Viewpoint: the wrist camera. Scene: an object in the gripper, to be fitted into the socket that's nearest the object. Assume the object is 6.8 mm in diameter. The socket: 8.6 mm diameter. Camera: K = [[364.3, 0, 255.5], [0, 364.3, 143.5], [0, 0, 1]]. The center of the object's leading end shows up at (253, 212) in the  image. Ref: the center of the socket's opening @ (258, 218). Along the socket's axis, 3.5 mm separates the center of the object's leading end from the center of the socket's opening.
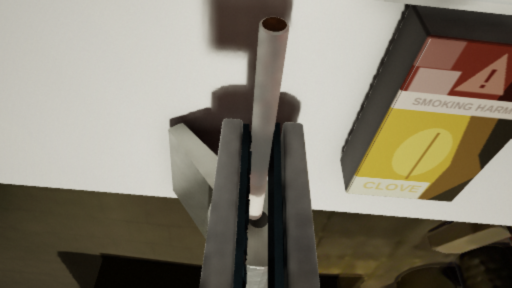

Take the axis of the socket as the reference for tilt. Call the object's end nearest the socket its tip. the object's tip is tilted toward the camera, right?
no
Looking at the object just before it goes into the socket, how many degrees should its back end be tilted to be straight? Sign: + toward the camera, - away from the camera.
-4°
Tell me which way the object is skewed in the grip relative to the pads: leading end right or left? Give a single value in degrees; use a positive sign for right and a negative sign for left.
0
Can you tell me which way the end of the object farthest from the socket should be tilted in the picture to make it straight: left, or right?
Right
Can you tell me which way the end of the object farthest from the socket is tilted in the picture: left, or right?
Left
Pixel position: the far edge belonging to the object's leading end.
(255, 205)
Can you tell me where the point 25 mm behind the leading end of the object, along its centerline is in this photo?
(257, 179)
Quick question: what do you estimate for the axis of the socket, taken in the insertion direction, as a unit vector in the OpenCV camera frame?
[-0.13, 0.66, 0.74]
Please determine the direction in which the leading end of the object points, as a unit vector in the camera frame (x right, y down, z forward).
[-0.06, 0.62, 0.78]
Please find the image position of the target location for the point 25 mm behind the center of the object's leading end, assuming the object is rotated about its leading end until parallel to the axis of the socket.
(262, 176)
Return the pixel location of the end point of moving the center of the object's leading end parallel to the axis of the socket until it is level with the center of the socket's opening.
(252, 216)
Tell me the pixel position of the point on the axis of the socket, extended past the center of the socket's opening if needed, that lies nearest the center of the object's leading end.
(259, 214)
